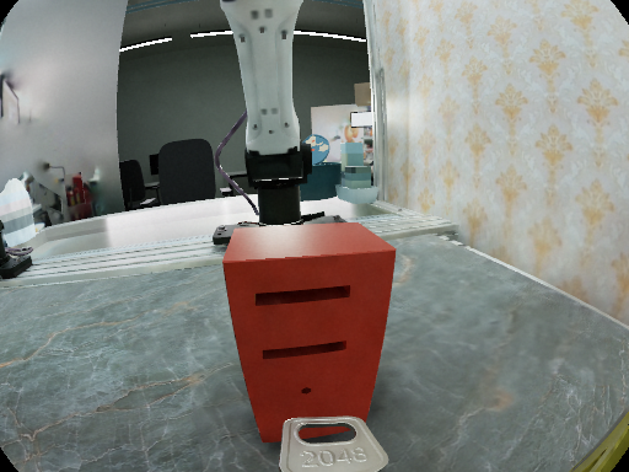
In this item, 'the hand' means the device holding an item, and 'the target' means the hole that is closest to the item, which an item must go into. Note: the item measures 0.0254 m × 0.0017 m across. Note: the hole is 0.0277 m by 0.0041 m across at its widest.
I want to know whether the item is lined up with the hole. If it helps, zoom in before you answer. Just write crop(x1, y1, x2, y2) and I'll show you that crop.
crop(210, 272, 410, 472)
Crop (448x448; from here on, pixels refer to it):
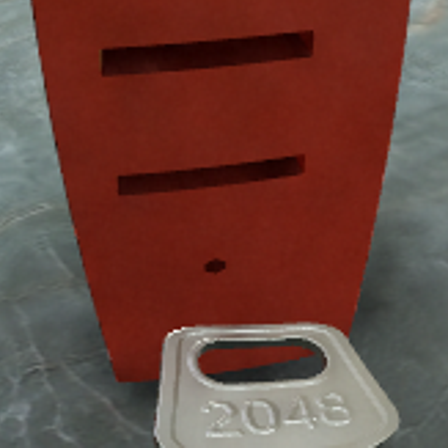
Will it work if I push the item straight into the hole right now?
Not yet. Tilt the item's tail end 5 deg further from the camera, pivoting on its leading end. Roll it 12 deg anticlockwise, as seen from its tail end. Move the item 3.3 mm nearer to the camera. Then push it straight in.
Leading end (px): (252,328)
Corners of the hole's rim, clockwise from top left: (114,175), (305,154), (303,174), (118,196)
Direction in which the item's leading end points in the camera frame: [-0.17, -0.21, 0.96]
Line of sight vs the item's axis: 53 deg
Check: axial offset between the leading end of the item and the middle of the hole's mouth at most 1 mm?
No
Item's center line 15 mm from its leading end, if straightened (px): (284,436)
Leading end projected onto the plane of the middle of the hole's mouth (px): (216,192)
